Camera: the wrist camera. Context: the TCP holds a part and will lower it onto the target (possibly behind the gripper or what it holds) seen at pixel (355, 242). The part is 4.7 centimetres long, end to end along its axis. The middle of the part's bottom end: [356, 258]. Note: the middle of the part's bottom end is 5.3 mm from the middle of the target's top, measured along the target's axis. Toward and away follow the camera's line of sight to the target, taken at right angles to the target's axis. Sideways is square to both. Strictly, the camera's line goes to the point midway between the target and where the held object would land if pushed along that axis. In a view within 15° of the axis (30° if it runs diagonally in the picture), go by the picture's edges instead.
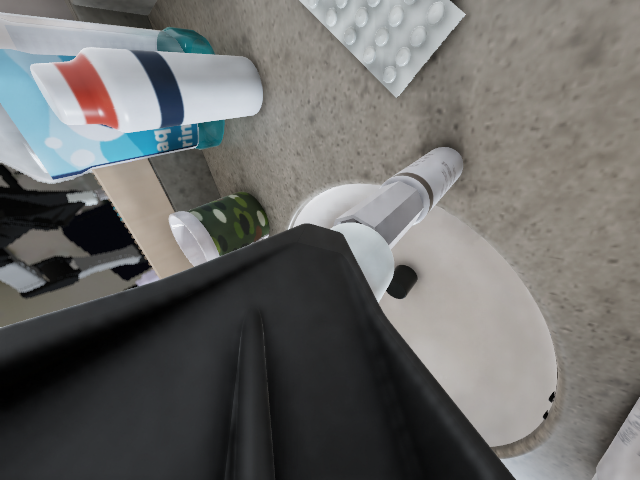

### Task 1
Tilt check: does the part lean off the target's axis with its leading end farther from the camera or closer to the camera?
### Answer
Farther
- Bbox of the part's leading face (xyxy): [323, 221, 395, 292]
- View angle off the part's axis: 34°
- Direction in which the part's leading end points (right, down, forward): [0.53, -0.34, 0.78]
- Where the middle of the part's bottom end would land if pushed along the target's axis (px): [363, 251]
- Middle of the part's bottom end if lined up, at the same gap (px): [347, 249]
